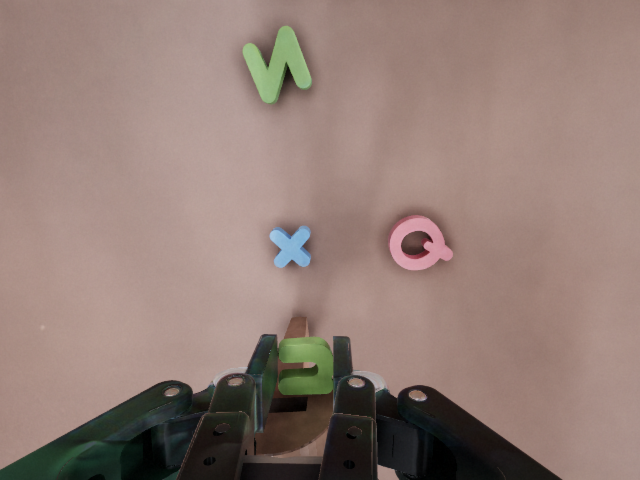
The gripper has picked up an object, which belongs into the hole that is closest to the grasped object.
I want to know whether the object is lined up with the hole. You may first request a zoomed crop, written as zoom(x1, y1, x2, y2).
zoom(180, 250, 410, 480)
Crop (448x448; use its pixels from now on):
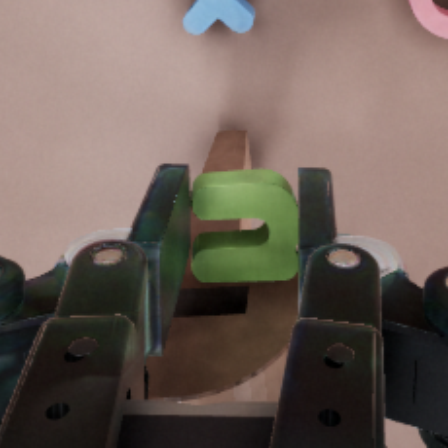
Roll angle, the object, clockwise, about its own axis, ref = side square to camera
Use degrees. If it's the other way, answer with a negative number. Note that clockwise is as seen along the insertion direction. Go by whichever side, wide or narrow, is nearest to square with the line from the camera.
-2
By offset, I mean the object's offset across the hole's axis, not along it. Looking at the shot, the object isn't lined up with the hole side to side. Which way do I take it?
Left
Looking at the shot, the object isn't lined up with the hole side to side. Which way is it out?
Right
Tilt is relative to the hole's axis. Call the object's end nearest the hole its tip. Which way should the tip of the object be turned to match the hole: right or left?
Right
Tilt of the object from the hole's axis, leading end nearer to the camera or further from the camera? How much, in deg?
nearer, 8°
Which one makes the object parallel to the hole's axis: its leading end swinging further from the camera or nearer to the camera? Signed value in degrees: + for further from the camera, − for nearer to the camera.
8
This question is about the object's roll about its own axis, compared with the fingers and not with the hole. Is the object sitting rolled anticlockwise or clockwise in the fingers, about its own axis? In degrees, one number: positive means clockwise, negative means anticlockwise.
-6
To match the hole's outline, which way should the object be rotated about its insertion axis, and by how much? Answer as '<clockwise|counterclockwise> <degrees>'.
clockwise 9
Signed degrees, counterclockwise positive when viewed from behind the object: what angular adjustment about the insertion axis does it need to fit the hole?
-9
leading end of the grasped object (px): (248, 274)
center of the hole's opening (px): (193, 302)
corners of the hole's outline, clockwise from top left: (143, 290), (249, 285), (245, 314), (134, 319)
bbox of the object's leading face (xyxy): [201, 260, 296, 288]
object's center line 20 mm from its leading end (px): (244, 190)
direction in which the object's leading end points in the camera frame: [0.04, 0.99, 0.12]
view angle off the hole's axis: 51°
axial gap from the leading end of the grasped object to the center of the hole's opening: 5.7 mm
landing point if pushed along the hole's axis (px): (251, 295)
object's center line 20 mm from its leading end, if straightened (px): (238, 197)
